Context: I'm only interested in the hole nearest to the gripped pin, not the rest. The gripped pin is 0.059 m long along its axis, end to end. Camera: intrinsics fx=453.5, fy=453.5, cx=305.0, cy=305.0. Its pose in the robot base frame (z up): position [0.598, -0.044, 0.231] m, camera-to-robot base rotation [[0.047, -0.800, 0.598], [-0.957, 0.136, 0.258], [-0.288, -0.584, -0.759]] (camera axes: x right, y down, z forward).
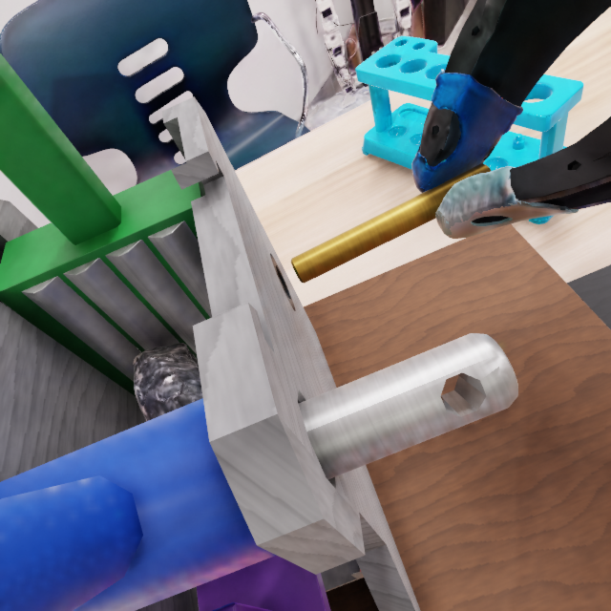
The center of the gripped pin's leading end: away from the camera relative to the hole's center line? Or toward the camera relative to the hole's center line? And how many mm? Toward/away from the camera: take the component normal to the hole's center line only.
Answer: Hard to tell from this view: somewhere between 7.0 mm toward and 7.0 mm away. A closer look or another angle would help.

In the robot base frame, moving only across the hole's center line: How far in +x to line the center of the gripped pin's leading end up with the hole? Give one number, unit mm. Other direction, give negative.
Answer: -1.7

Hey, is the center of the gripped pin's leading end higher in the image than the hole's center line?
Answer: yes

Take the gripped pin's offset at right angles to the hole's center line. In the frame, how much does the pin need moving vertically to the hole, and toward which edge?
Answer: 1.4 mm, toward the bottom edge

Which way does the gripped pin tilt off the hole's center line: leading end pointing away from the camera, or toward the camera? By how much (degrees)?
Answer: away, 2°

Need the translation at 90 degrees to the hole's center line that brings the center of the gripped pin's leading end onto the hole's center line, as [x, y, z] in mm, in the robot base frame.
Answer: [-1.7, -0.5, -0.2]

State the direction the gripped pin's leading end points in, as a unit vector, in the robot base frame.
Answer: [-0.34, 0.94, -0.07]

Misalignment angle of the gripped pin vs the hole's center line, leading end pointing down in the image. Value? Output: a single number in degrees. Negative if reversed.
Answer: 4

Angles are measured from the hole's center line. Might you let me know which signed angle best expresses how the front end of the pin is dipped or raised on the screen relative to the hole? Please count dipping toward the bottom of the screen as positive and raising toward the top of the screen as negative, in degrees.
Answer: +4°

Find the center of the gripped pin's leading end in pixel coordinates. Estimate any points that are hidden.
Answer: (296, 271)

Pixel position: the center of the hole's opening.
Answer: (282, 282)

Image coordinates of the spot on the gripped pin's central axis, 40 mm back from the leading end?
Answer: (423, 208)

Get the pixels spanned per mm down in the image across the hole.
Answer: 3.5

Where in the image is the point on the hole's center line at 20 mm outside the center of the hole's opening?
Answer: (347, 256)

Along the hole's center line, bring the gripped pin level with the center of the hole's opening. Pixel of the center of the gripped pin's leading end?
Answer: (280, 277)

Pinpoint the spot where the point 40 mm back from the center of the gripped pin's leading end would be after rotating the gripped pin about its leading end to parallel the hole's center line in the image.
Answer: (427, 218)
